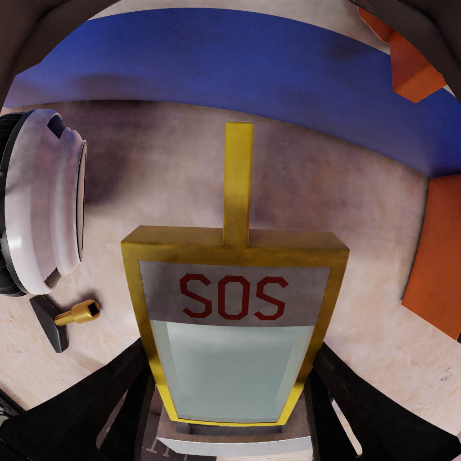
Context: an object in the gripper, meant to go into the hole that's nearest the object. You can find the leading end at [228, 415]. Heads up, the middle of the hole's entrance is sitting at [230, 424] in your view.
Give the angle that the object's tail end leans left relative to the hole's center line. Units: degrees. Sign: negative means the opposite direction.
-8
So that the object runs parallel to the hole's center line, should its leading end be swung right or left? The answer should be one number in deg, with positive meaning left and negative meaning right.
-8
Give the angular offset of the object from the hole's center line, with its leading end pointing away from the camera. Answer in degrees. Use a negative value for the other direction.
-2
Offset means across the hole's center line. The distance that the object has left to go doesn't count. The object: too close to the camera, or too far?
Too far
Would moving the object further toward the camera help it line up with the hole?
Yes
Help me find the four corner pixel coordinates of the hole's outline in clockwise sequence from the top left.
[179, 411], [284, 409], [286, 432], [175, 432]
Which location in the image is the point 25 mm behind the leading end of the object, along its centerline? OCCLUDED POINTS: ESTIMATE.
[228, 398]
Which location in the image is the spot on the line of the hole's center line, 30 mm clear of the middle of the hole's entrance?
[224, 409]
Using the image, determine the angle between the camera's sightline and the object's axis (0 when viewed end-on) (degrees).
24
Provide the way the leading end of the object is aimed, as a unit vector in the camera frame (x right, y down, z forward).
[-0.03, 0.94, 0.34]
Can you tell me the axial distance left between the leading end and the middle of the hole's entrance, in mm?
12.1
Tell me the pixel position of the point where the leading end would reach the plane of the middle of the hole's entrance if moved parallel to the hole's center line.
[230, 421]
